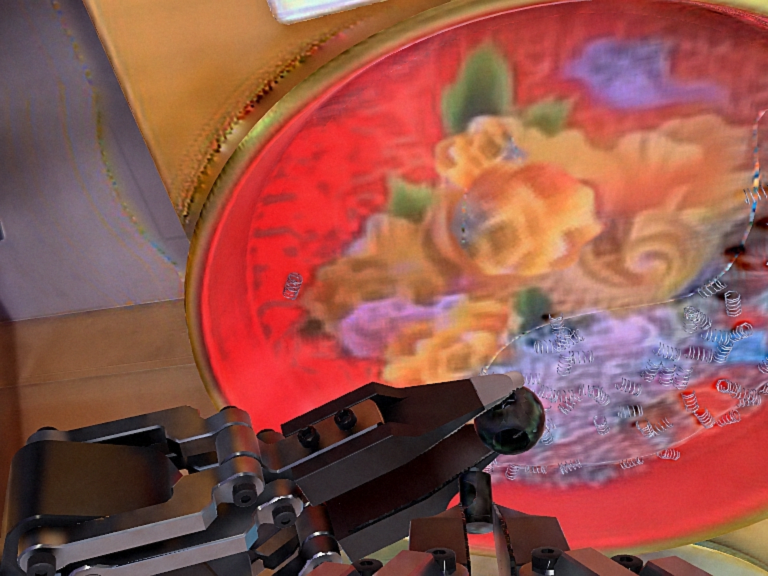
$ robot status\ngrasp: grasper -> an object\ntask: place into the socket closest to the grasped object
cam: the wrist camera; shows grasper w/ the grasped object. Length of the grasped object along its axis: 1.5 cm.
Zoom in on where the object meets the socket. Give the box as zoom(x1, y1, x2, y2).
zoom(390, 380, 570, 560)
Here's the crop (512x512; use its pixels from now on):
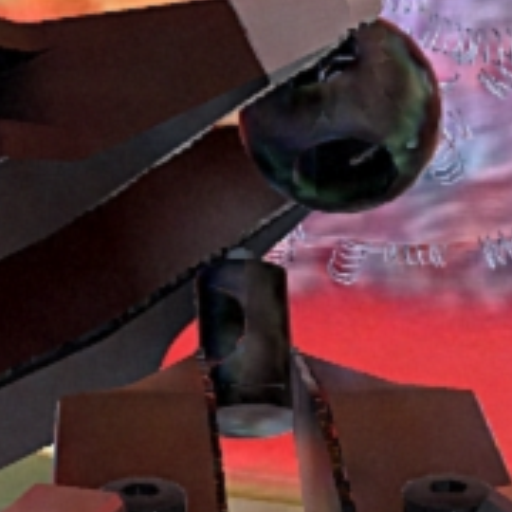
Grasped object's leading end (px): [239, 253]
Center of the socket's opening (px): [345, 171]
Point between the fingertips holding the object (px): [245, 369]
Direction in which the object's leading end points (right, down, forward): [0.00, -0.84, 0.55]
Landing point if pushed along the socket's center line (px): [238, 235]
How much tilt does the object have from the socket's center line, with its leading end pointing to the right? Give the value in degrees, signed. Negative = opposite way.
0
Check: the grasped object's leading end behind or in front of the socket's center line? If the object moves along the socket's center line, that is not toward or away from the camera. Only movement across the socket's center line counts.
Behind
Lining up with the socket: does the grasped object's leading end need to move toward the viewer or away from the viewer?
Toward
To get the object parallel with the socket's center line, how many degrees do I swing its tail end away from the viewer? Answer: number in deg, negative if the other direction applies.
-15
